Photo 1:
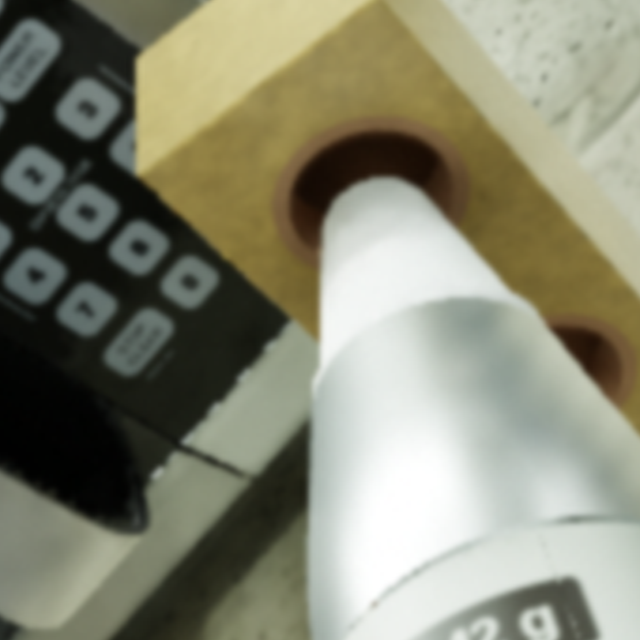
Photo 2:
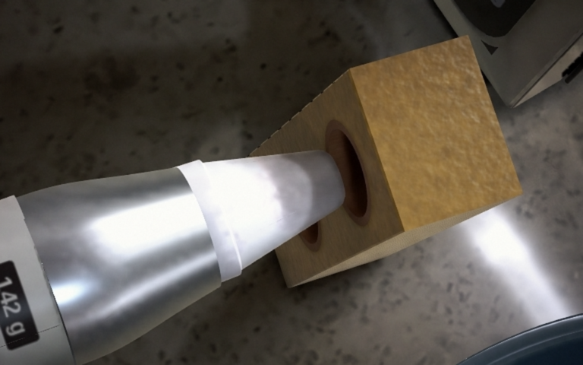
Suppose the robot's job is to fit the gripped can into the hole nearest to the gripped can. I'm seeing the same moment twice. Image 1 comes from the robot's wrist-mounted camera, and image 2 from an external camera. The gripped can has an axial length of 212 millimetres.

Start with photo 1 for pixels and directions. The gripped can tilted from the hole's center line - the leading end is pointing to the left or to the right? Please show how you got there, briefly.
Leading end at [374, 212]
50 mm back along its center line: [448, 427]
If it were straight, that would be at [417, 414]
The difference has a component of 27.6 px to the right
At about 7.08 px/mm, that's 27.6 / 7.08 = 3.9 mm
Its back end leans asin(3.9 / 50) = 4° that way, so its leading end points to the left
=> left
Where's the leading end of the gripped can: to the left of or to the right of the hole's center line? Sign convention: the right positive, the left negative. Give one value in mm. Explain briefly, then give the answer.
Leading end at [374, 212], hole at [371, 200]
Gap along the axis ≈ 3.2 mm
Pushed straight in, it lands at [372, 202]
Its miss has a component of 0.3 px to the right
Scale that way ≈ 6.03 px/mm
Offset = 0.3 / 6.03 = 0.0 mm
=> 0.0
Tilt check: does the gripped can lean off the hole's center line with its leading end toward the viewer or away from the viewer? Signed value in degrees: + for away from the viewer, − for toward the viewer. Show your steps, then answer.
If it were straight, the gripped can would be seen about 35° from end-on
It's seen about 40° from end-on
Its back end leans 40 - 35 = 5° away from the viewer, so its leading end points toward the viewer
=> -5
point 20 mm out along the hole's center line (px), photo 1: [386, 271]
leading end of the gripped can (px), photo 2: [337, 175]
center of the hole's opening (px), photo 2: [347, 173]
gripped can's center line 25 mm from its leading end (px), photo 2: [260, 203]
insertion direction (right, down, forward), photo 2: [0.91, -0.28, 0.29]
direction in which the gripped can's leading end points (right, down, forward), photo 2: [0.93, -0.33, 0.20]
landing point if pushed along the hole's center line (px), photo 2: [347, 172]
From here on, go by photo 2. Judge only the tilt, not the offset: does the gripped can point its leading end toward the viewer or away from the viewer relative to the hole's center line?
toward
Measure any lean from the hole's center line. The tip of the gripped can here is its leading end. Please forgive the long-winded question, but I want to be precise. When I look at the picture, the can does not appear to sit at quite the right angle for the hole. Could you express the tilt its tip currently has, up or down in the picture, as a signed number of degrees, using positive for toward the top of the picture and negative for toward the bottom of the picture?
+2°
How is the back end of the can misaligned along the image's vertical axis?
Tilted down
